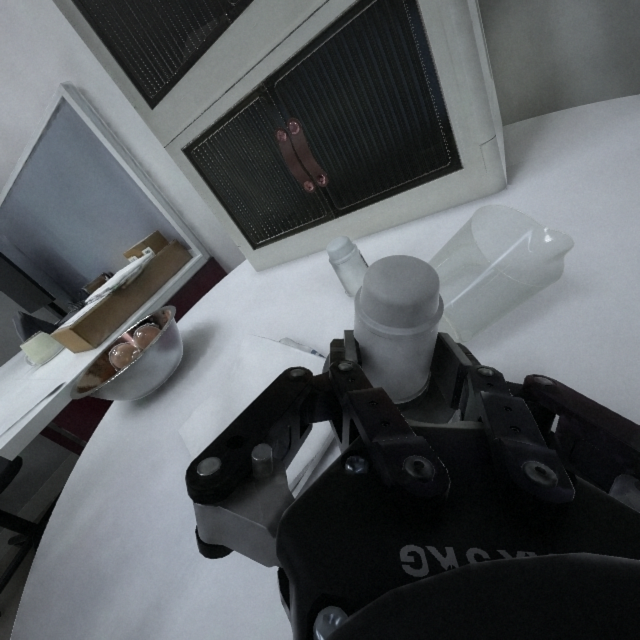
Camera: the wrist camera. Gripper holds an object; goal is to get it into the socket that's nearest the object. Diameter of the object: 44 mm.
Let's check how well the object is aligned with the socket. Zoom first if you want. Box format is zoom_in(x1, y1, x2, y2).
zoom_in(280, 230, 540, 490)
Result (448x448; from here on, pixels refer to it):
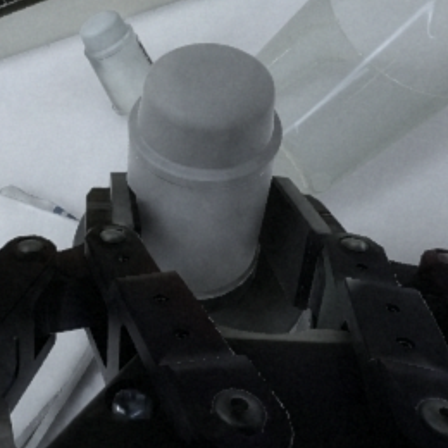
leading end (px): (188, 239)
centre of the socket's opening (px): (186, 251)
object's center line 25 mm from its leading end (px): (194, 192)
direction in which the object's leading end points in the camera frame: [0.08, 0.66, 0.75]
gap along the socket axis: 6.2 mm
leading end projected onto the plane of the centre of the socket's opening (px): (187, 248)

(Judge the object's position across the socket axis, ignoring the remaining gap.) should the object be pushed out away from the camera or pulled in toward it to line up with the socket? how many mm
pulled in toward the camera, 1.0 mm

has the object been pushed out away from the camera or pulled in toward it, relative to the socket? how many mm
pushed out away from the camera, 1.0 mm

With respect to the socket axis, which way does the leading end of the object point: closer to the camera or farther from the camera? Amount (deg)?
1° closer

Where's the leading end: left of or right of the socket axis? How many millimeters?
0.4 mm right
